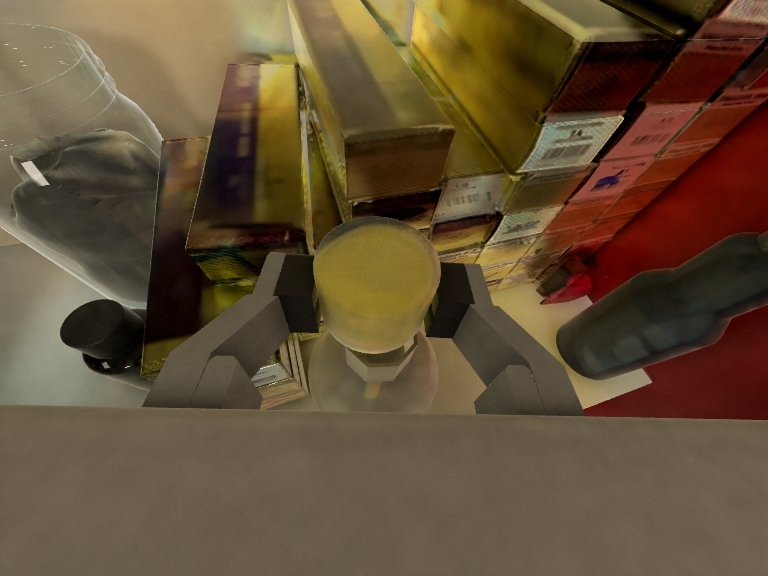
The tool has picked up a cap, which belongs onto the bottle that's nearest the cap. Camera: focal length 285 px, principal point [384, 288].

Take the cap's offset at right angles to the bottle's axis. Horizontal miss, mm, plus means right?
-4 mm

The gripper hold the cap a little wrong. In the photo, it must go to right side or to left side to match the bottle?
Right side

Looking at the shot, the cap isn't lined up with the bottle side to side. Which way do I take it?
Right

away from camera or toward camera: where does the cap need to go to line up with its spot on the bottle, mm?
toward camera, 3 mm
